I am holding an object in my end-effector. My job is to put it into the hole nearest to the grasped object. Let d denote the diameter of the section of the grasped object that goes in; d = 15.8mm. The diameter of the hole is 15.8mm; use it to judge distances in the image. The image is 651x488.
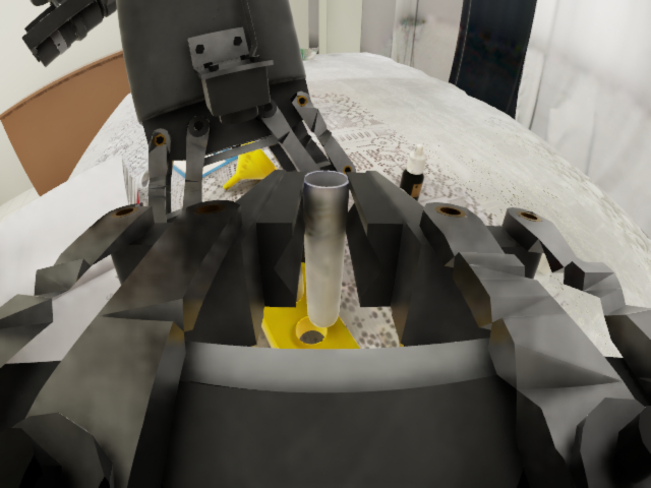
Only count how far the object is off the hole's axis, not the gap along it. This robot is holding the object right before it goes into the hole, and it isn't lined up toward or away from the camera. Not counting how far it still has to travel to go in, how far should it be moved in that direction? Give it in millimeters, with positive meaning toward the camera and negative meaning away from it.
+3.5 mm
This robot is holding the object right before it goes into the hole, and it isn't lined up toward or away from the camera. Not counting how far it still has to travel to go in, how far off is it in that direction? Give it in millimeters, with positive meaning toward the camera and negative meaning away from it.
-3.5 mm
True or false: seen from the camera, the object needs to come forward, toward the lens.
True
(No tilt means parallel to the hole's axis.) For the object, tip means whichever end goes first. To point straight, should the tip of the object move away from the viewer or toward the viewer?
away
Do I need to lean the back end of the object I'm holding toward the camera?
Yes.
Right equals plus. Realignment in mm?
-6.3 mm
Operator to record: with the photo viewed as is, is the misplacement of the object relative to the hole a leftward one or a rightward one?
Rightward
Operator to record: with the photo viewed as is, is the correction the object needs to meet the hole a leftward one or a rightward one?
Leftward
